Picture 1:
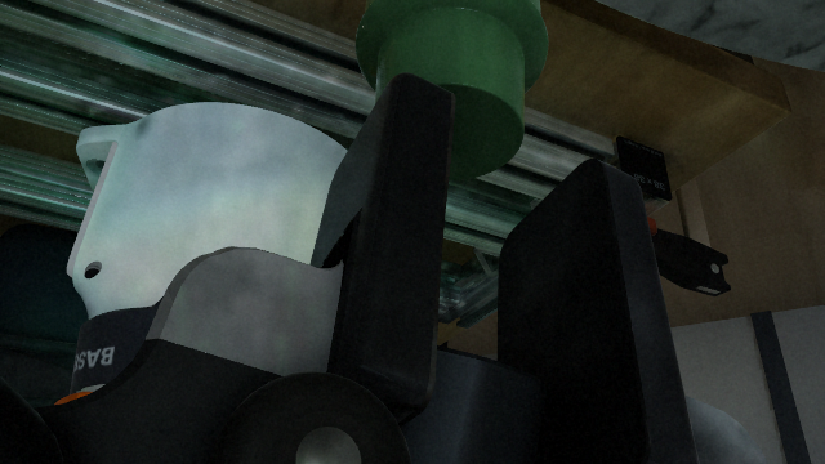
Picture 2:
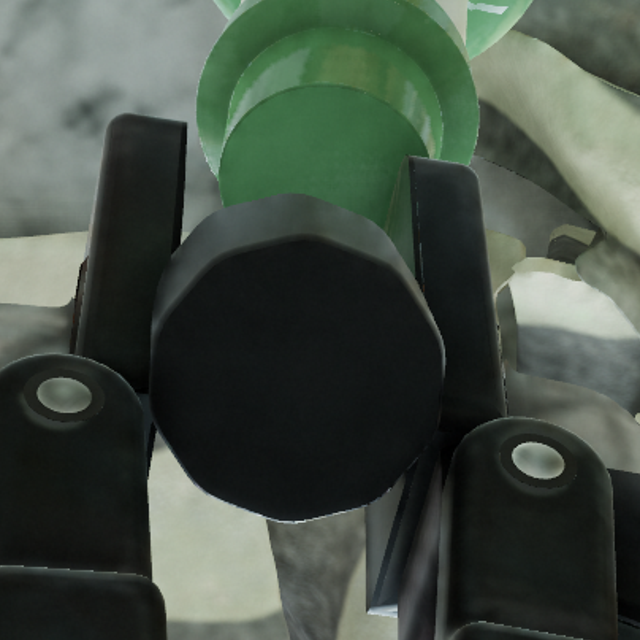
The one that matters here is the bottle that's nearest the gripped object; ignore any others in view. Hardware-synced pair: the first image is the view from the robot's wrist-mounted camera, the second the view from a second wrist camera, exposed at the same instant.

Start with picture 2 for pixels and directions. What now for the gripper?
Tilt the gripped object's back end 5° to the left and 13° away from the viewer, pivoting on its leading end. Shift the gripped object 1.1 mm to the right and 1.3 mm away from the viewer. Then push it straight on.
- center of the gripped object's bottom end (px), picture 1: [445, 364]
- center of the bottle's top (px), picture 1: [447, 137]
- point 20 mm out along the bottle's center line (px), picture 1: [443, 272]
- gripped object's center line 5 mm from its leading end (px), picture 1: [435, 410]
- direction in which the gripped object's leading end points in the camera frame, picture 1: [0.23, -0.91, 0.34]
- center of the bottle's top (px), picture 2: [325, 183]
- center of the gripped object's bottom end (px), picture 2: [286, 328]
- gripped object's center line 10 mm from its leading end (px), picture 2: [292, 366]
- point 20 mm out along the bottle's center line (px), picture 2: [308, 284]
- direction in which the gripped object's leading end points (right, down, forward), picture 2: [-0.08, -0.19, 0.98]
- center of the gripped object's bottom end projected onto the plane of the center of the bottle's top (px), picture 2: [315, 169]
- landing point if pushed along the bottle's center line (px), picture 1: [451, 145]
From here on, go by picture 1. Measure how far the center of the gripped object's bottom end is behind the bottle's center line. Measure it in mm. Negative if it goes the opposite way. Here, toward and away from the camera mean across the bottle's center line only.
+1.7
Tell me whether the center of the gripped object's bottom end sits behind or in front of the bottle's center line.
behind
